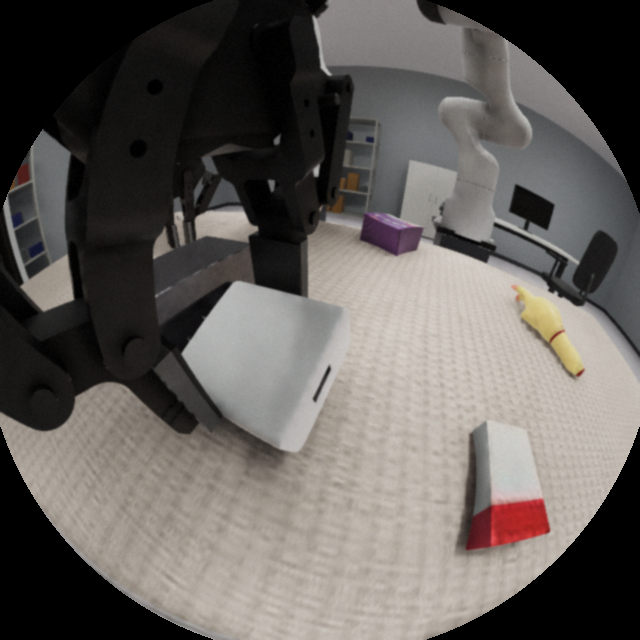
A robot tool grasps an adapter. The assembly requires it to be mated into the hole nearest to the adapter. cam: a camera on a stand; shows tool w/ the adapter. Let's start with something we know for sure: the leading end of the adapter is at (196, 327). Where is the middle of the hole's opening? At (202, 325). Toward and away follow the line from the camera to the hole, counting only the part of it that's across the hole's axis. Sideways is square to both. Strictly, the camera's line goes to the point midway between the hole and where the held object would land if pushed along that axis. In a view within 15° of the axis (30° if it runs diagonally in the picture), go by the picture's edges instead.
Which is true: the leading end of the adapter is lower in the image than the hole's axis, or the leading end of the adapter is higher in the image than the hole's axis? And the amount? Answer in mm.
1.9 mm lower
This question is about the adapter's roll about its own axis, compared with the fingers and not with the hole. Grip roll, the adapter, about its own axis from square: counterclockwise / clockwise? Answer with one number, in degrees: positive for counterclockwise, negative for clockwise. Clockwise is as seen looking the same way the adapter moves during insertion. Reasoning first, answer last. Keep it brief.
Across its leading end, its midline runs from (188, 339) to (205, 315)
Square in the fingers, that would run from (186, 337) to (206, 318)
So it's rolled about 15° counterclockwise
=> +15
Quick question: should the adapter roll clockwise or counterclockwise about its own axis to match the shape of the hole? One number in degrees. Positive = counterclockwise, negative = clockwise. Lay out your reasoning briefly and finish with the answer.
Across its leading end, its midline runs from (188, 339) to (205, 315)
Matched to the hole, that would run from (185, 335) to (207, 319)
So it's rolled about 22° counterclockwise
=> -22
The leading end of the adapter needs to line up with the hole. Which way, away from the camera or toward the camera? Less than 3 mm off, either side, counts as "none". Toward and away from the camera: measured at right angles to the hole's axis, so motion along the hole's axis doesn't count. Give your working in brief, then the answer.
Leading end at (196, 327), hole at (202, 325)
Gap along the axis ≈ 0.6 mm
Pushed straight in, it lands at (195, 327)
Its miss has a component of 5.5 px toward the camera
Scale that way ≈ 1.44 px/mm
Offset = 5.5 / 1.44 = 3.8 mm
=> Away
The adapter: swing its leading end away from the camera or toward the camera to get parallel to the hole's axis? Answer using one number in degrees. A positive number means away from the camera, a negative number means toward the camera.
-4
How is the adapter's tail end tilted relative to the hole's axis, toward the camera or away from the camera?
Toward
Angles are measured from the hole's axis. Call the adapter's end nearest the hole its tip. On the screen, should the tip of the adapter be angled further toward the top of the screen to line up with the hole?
Yes
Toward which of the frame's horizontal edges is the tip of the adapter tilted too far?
Toward the bottom edge
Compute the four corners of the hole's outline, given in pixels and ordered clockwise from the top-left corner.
(150, 332), (233, 277), (239, 321), (173, 378)
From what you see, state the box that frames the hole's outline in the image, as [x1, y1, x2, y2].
[150, 277, 239, 378]
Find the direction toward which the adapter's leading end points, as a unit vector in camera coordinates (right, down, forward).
[-0.90, -0.26, 0.35]
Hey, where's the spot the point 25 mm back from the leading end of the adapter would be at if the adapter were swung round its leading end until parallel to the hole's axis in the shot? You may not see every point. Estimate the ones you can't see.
(234, 347)
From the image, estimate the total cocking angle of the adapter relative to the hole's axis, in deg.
4
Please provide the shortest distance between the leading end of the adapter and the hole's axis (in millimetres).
4.3
